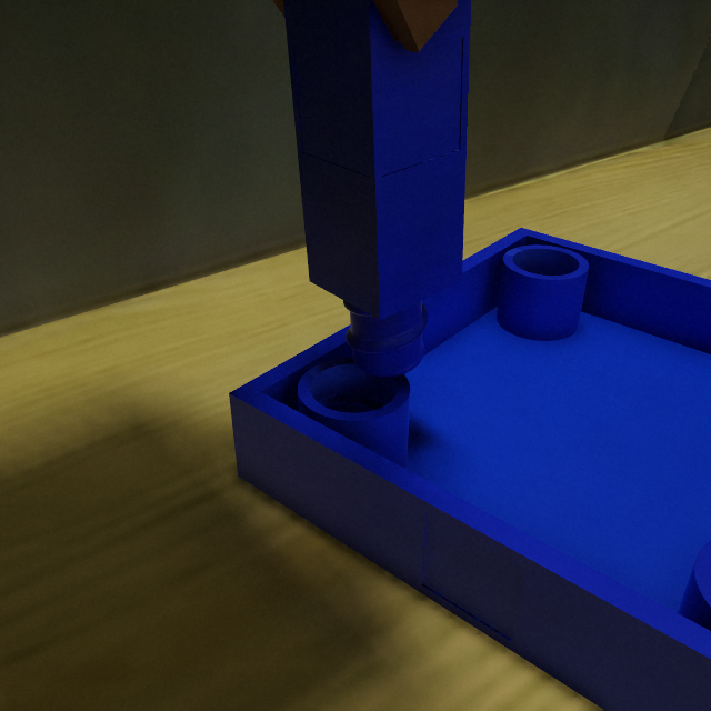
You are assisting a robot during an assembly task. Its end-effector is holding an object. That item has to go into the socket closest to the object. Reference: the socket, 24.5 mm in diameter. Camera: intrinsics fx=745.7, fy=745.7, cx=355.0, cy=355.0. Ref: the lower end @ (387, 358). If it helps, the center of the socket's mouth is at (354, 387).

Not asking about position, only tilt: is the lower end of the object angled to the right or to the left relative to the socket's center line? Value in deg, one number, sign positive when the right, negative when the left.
3
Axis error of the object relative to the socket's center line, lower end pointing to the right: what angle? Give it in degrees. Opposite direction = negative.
3
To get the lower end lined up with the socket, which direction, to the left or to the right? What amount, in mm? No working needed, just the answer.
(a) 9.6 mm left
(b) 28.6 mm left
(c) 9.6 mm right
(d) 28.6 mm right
a
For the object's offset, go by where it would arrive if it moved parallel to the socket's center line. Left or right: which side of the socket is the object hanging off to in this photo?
right
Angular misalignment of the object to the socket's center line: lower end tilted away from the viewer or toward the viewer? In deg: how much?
away, 2 degrees
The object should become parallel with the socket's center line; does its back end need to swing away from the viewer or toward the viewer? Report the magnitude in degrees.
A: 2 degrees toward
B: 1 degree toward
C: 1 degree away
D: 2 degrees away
D
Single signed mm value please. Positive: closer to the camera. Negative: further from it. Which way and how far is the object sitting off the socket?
-11.0
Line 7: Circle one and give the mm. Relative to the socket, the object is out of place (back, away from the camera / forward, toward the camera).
Back, away from the camera, 11.0 mm
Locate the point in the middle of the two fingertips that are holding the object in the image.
(367, 14)
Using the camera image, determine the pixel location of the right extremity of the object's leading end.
(423, 357)
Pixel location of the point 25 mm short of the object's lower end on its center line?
(385, 281)
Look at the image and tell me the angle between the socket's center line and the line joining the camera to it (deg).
56 degrees
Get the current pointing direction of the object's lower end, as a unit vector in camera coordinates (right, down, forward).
[0.05, 0.84, 0.55]
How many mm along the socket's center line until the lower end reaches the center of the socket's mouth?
2.9 mm
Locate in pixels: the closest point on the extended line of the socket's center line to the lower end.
(354, 378)
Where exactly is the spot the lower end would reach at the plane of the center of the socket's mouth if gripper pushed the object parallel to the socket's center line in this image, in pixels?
(387, 366)
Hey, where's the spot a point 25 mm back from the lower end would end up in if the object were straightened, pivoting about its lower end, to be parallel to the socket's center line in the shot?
(390, 280)
